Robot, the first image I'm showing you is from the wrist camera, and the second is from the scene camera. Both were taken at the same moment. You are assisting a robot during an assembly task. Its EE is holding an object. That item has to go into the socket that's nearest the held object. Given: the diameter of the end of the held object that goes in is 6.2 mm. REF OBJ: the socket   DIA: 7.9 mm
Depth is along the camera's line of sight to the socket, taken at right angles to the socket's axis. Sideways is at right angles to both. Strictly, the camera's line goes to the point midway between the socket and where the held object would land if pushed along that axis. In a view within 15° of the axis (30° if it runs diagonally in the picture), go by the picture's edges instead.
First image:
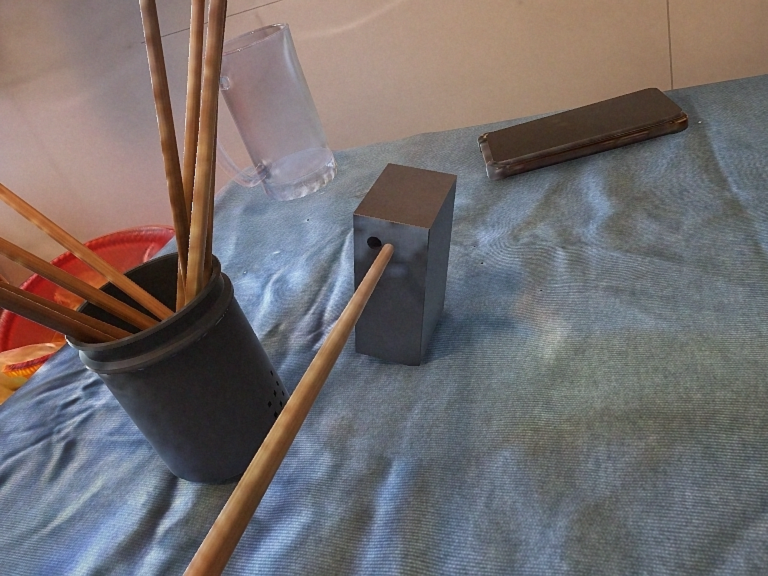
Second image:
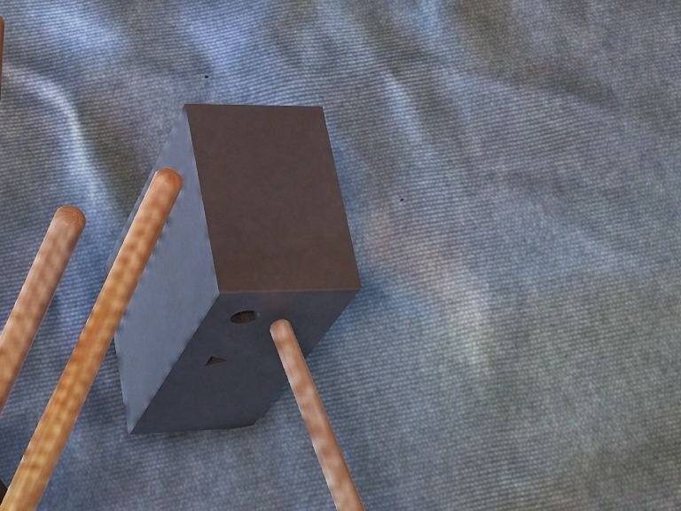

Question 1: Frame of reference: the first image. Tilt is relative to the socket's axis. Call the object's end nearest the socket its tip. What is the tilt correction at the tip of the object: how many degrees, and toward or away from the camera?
12° toward the camera

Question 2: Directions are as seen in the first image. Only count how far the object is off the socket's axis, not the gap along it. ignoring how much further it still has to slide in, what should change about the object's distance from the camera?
make it farther

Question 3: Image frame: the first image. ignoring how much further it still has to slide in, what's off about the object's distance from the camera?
it's too close

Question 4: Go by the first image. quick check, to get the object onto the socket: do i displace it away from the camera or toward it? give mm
away from the camera, 4.4 mm

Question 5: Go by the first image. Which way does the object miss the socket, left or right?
right
